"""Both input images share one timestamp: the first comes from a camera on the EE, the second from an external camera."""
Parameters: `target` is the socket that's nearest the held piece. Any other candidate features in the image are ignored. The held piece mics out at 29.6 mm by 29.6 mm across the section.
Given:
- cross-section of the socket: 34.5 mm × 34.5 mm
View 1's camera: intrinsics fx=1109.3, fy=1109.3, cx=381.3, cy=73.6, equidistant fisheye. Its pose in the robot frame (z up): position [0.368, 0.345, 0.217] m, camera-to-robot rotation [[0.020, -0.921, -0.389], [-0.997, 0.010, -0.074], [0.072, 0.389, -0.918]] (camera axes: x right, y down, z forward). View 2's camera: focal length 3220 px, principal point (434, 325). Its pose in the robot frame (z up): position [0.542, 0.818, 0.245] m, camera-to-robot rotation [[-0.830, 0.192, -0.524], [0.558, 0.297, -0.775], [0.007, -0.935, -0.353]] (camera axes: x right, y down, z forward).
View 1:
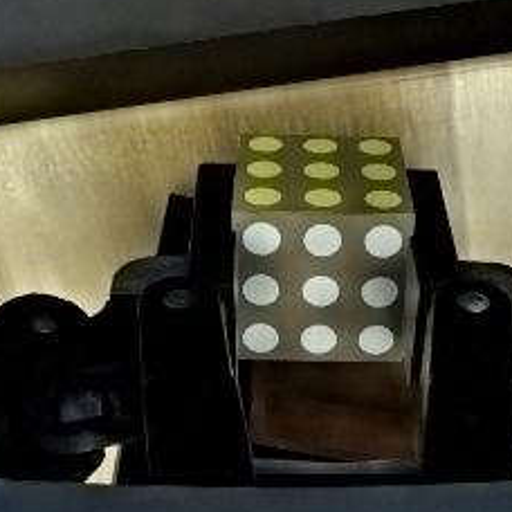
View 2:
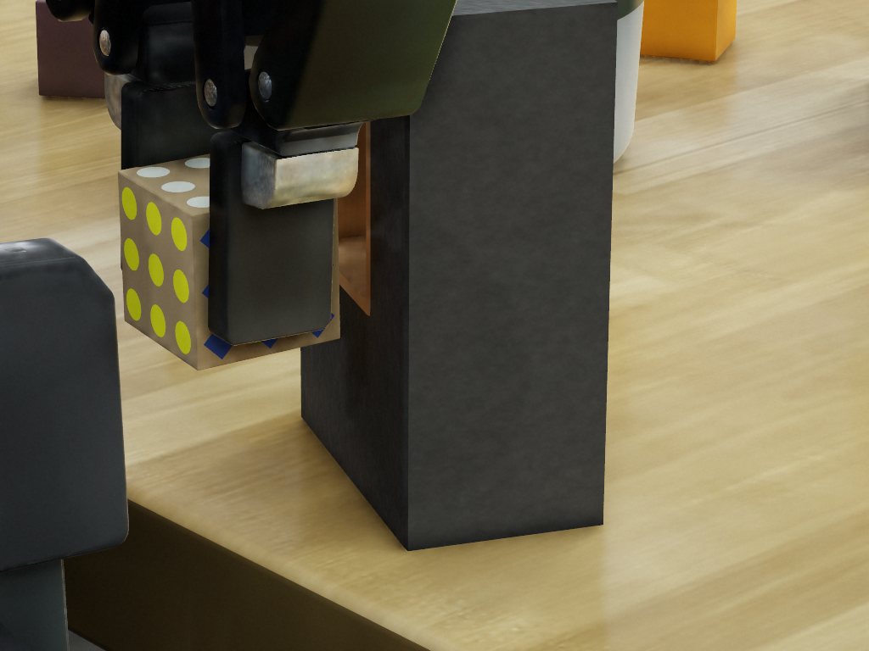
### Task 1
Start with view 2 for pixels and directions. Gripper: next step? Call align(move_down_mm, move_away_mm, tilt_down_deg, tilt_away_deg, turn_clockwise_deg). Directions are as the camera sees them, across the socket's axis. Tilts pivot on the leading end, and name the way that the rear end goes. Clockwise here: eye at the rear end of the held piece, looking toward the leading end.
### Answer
align(-9.7, 7.7, -5, 12, 0)
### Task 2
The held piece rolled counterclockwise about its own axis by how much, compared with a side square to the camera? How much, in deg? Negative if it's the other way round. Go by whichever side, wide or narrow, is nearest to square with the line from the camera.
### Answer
-22
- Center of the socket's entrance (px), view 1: (357, 390)
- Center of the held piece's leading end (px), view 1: (315, 314)
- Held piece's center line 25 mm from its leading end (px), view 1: (320, 194)
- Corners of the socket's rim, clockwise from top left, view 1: (267, 318), (435, 351), (457, 468), (264, 435)
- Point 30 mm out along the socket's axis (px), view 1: (404, 258)
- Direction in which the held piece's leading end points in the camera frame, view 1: [-0.06, 0.93, 0.37]
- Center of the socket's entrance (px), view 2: (338, 183)
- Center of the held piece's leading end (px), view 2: (300, 239)
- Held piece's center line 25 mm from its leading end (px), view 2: (179, 265)
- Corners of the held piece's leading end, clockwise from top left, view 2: (259, 142), (339, 186), (342, 339), (263, 290)
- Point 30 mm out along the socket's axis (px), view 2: (181, 198)
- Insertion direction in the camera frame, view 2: [0.95, -0.11, 0.30]
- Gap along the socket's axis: 10 mm
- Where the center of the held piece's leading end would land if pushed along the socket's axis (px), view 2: (354, 234)
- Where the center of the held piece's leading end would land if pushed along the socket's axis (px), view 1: (301, 358)
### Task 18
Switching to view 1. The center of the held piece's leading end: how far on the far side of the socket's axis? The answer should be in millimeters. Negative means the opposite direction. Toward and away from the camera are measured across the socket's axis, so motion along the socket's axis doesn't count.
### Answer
4
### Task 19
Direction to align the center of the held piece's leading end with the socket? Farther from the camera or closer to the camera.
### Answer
Closer
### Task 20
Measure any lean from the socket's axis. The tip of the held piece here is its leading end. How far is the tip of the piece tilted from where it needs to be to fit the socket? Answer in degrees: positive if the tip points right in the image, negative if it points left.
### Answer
+13°
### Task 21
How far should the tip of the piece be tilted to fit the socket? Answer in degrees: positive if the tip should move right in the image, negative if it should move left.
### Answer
-13°
